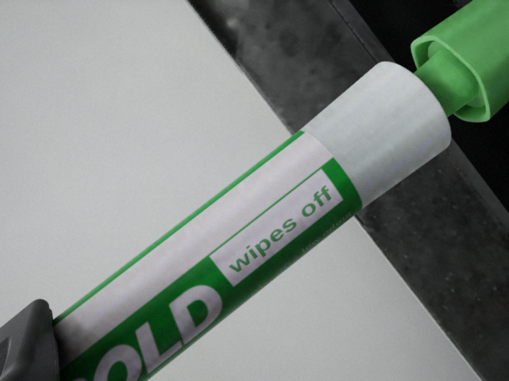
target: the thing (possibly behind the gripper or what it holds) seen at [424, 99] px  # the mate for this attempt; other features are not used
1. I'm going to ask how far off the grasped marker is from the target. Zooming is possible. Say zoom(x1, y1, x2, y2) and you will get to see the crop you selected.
zoom(209, 0, 509, 300)
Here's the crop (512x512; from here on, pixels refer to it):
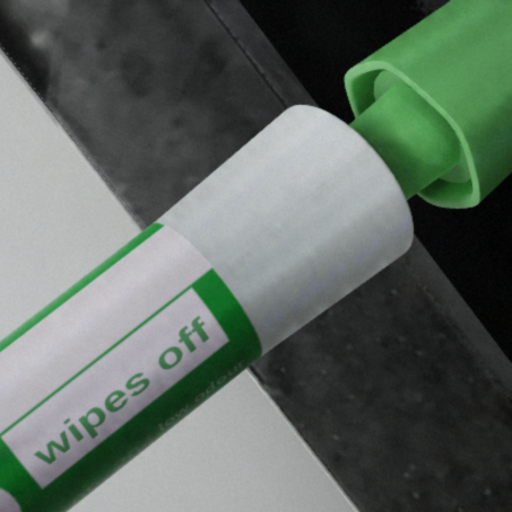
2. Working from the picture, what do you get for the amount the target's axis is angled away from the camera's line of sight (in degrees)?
69 degrees
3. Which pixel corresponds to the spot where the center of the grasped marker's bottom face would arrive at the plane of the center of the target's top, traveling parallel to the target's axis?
(363, 166)
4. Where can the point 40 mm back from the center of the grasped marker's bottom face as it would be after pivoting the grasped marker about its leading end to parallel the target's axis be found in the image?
(39, 422)
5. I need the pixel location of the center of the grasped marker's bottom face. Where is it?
(344, 181)
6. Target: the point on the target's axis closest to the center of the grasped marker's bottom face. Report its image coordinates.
(349, 184)
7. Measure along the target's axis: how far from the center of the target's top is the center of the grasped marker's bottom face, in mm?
2 mm
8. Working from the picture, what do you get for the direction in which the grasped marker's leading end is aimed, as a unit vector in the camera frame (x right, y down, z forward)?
[0.79, -0.61, 0.09]
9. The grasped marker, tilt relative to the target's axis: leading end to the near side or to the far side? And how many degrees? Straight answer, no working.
Far side, 5 degrees
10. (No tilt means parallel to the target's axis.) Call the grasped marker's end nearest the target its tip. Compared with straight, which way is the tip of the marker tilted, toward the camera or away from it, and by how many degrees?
Away from the camera, 5°
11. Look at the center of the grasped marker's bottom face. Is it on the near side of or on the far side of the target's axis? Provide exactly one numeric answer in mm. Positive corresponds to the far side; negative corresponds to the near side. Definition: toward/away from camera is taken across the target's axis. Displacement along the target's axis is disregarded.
+1
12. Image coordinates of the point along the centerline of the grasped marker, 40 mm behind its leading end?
(37, 422)
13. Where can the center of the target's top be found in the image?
(368, 169)
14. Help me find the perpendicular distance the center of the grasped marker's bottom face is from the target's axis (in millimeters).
1 mm
